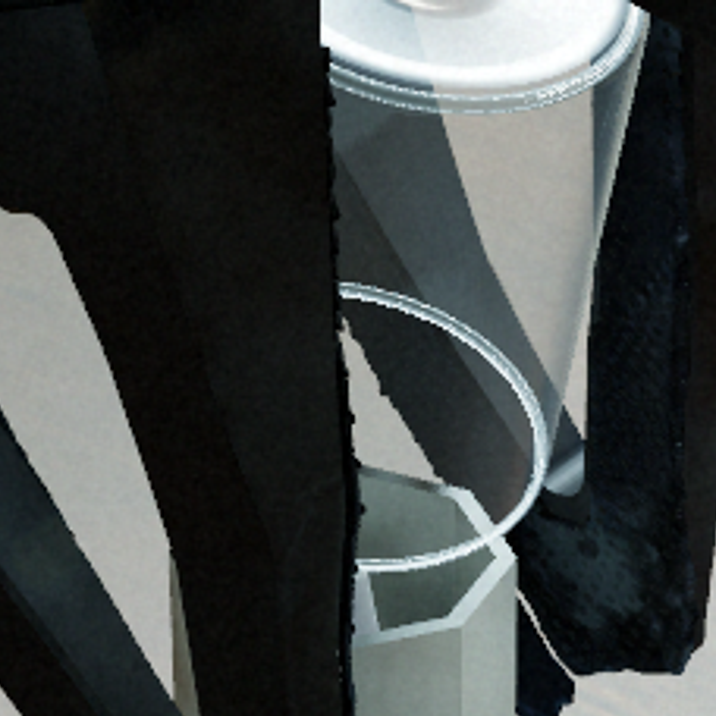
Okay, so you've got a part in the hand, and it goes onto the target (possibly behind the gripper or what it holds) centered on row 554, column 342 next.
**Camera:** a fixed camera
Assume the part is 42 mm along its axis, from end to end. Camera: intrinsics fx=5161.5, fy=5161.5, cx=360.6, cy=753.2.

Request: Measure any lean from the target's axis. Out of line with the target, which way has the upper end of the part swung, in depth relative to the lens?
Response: Toward the lens

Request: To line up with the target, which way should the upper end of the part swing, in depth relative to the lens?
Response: Away from the lens

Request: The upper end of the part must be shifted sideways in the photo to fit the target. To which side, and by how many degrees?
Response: Left, 9°

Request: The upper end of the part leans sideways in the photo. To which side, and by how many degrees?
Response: Right, 9°

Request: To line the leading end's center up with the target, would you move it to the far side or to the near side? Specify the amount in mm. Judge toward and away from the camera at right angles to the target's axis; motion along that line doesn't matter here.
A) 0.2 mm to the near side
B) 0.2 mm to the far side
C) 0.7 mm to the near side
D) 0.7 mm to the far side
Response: D

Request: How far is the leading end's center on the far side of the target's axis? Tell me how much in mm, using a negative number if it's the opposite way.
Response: -0.7

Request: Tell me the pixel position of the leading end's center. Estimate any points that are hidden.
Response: (338, 425)

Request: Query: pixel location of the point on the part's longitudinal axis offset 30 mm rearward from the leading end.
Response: (405, 101)

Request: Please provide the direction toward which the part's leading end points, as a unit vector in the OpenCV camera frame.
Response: [-0.16, 0.70, 0.70]

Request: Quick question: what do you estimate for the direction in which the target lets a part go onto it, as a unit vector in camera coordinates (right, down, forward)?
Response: [0.01, 0.82, 0.58]

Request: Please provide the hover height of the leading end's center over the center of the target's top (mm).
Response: 11.6 mm

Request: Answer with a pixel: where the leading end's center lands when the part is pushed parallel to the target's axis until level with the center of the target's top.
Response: (340, 559)
